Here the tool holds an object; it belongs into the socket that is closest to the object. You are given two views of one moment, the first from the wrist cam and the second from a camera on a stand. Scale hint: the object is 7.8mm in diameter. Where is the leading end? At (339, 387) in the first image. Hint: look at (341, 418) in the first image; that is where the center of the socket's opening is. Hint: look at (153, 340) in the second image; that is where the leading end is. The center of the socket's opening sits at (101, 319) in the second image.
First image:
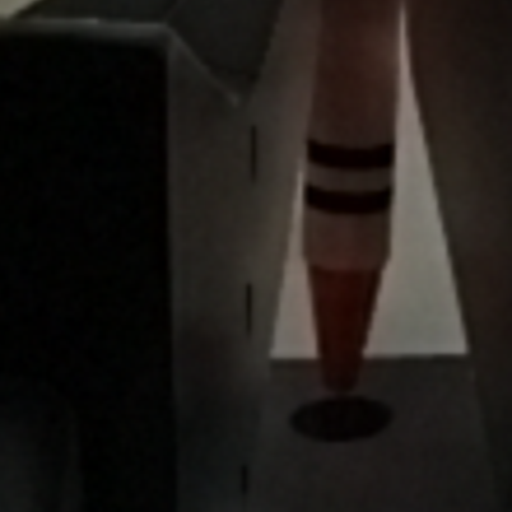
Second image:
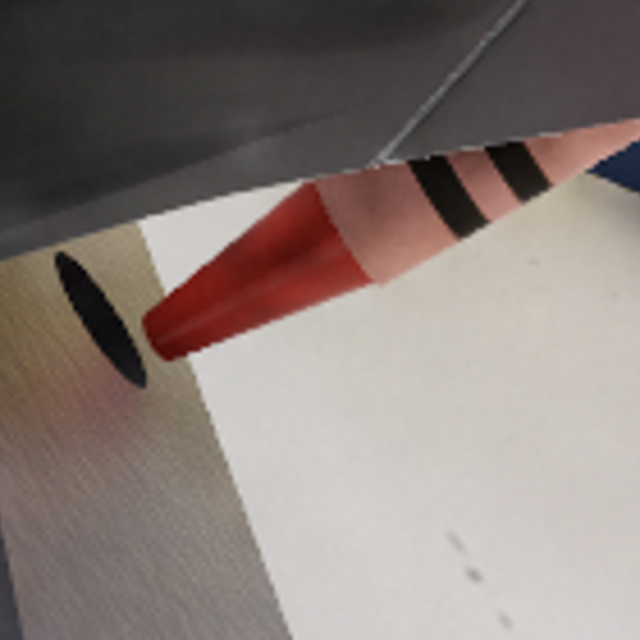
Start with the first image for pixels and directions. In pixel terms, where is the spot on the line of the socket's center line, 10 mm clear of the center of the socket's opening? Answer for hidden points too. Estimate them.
(335, 317)
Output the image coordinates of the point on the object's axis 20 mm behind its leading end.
(348, 184)
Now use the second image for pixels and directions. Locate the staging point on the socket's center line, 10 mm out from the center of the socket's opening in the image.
(247, 222)
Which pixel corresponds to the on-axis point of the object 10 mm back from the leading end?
(299, 254)
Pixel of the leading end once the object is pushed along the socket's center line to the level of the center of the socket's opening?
(135, 352)
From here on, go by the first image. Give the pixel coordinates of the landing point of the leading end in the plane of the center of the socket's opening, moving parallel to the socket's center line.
(339, 400)
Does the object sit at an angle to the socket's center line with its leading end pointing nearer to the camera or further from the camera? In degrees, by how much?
1° further
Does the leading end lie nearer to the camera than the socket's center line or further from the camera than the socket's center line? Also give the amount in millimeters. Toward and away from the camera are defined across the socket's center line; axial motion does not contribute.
3.8 mm further
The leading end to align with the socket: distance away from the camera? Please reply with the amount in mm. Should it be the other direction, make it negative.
-3.8
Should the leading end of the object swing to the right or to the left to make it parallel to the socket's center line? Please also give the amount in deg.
5° right
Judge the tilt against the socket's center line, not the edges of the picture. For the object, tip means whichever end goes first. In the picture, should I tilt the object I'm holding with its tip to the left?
No
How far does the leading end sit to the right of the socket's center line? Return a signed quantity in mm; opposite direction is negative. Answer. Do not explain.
-0.1
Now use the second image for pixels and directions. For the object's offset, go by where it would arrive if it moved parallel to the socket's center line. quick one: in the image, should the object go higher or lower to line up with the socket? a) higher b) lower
a
